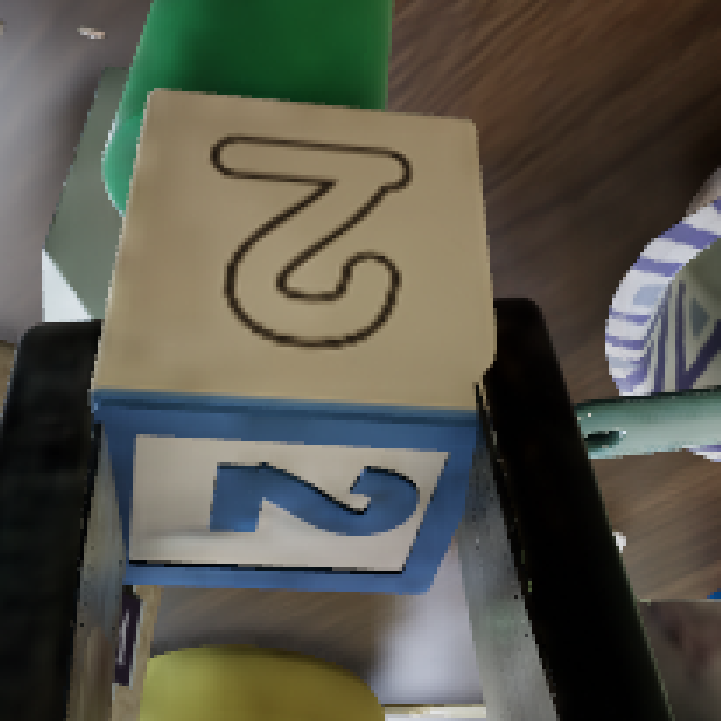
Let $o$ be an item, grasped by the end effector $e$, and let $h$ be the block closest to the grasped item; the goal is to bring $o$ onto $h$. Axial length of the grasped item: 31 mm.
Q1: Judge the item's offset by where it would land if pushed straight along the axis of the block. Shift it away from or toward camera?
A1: Away
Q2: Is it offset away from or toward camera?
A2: Toward
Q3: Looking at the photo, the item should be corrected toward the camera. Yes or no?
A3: No
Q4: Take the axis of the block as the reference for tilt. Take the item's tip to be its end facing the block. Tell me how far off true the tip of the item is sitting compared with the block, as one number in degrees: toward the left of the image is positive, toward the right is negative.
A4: 4°
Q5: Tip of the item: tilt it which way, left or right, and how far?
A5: 4° to the right
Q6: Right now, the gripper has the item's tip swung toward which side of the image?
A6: Left
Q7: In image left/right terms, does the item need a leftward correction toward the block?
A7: Yes
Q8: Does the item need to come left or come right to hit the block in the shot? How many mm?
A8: Left, 5.9 mm
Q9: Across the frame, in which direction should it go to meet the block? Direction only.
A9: left
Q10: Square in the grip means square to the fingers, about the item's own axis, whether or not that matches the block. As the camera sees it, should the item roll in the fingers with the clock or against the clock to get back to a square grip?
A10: against the clock
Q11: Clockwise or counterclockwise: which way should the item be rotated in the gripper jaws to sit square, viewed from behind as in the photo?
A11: Counterclockwise
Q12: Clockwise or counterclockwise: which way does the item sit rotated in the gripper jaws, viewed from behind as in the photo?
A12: Clockwise
